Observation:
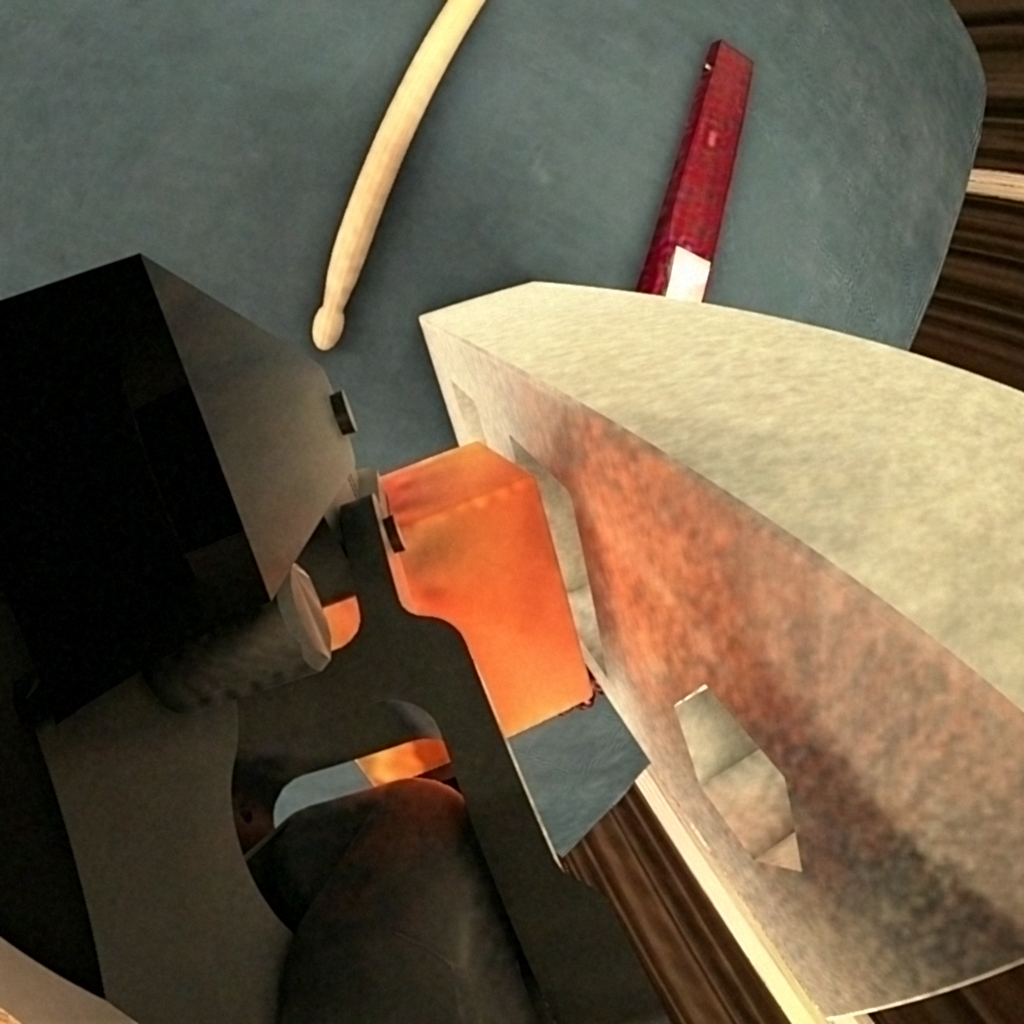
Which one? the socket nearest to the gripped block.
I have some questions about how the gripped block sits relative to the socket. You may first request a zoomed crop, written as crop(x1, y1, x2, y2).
crop(290, 330, 850, 890)
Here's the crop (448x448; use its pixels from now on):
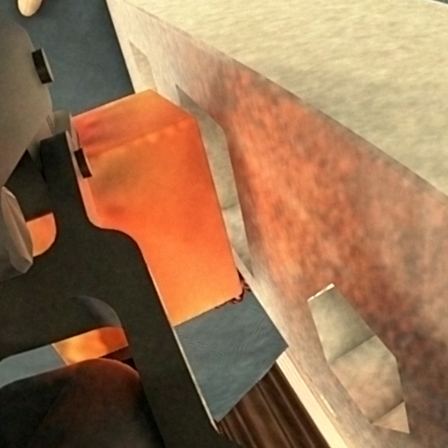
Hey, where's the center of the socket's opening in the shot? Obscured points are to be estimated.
[215, 183]
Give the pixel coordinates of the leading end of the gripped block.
[198, 189]
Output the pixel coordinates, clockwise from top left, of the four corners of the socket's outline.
[174, 82], [223, 129], [254, 280], [210, 215]
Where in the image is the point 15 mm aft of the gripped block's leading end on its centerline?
[152, 210]
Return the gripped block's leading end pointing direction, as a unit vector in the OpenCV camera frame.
[0.90, -0.38, 0.24]
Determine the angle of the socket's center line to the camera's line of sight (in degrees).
78.0 degrees
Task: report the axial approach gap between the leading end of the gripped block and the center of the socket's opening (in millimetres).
9 mm
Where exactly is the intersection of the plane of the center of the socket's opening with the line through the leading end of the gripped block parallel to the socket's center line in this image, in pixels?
[225, 177]
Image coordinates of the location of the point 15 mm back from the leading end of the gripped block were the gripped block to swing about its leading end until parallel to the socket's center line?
[151, 208]
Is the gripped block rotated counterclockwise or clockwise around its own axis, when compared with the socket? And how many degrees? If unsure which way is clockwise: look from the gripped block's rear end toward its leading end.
counterclockwise, 6.7 degrees
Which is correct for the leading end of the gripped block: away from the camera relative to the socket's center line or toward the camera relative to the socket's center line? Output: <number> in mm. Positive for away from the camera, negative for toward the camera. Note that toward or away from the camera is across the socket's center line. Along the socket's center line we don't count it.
-15
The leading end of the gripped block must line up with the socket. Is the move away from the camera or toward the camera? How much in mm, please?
away, 15 mm
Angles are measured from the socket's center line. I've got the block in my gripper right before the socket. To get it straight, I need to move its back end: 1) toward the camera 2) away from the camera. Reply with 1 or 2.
2
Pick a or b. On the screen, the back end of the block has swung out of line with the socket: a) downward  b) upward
a
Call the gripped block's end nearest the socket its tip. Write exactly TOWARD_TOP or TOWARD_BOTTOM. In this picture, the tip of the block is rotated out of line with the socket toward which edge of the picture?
TOWARD_TOP
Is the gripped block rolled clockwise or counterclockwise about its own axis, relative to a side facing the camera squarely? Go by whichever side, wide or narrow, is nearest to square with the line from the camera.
clockwise
